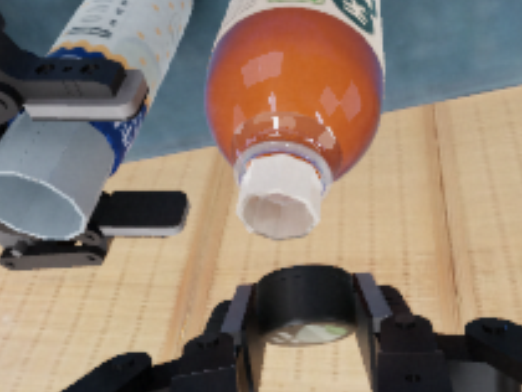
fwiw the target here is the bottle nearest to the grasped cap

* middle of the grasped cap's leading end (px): (303, 282)
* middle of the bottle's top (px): (277, 217)
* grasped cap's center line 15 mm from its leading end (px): (308, 329)
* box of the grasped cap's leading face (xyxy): [255, 263, 351, 298]
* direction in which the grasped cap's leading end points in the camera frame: [-0.09, -0.88, 0.46]
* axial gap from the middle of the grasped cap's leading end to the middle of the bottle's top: 11.2 mm
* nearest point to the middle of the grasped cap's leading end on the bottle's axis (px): (273, 247)
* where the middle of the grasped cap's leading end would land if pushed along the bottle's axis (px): (306, 253)
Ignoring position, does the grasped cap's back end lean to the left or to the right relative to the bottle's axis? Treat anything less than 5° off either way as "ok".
right
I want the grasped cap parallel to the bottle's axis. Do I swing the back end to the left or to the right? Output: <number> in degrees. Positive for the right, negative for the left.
-11
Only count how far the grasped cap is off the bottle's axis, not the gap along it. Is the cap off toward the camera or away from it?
away
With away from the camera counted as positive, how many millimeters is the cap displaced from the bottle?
17.7 mm
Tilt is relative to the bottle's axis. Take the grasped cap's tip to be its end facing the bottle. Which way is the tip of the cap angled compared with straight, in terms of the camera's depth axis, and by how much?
Toward the camera, 9°
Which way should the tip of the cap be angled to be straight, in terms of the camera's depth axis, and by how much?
Away from the camera, 9°
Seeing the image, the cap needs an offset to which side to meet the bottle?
The left
